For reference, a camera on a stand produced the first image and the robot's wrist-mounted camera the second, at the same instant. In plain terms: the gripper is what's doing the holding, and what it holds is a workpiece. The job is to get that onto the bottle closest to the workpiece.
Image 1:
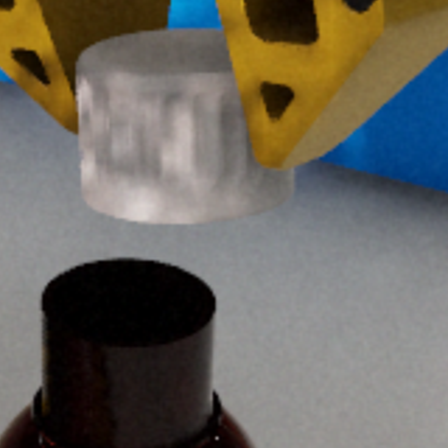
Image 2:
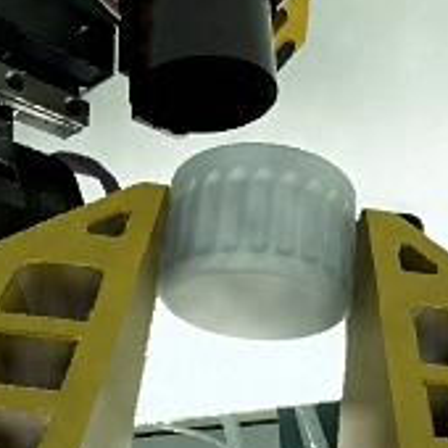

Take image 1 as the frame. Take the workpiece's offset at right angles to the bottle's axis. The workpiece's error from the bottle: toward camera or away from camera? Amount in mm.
Toward camera, 3 mm.
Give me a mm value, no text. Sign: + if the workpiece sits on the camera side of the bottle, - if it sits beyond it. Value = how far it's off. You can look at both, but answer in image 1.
3
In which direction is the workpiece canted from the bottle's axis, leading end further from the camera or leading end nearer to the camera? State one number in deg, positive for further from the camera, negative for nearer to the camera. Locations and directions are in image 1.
-10
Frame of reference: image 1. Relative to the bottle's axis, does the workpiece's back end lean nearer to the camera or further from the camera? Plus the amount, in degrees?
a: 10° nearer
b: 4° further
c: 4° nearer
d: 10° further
d
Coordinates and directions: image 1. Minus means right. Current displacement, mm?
-8 mm
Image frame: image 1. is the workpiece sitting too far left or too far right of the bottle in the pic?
too far right
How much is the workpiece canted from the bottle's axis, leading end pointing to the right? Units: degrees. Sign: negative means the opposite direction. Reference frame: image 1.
4
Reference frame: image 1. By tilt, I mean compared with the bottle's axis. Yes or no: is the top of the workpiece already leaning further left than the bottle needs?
yes
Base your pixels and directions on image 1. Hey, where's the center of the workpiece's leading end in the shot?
(188, 191)
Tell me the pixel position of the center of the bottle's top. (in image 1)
(129, 301)
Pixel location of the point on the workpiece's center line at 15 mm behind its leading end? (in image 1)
(184, 86)
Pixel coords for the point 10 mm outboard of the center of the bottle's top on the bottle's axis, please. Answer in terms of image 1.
(129, 241)
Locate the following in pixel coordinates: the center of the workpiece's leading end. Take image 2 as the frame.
(263, 195)
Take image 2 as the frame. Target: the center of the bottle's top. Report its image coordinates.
(204, 97)
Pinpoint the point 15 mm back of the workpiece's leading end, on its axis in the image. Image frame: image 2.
(255, 279)
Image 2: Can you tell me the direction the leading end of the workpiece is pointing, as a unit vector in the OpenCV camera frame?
[0.09, -0.86, 0.50]
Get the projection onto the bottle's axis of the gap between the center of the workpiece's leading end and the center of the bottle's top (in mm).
20
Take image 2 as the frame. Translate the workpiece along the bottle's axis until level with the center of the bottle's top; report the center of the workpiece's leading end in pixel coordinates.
(253, 88)
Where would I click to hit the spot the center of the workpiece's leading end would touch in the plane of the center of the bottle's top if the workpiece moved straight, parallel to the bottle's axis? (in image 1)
(185, 313)
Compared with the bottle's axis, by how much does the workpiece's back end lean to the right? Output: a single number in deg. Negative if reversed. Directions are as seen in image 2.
-9
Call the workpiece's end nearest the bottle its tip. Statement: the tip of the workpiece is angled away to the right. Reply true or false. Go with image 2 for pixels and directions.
true
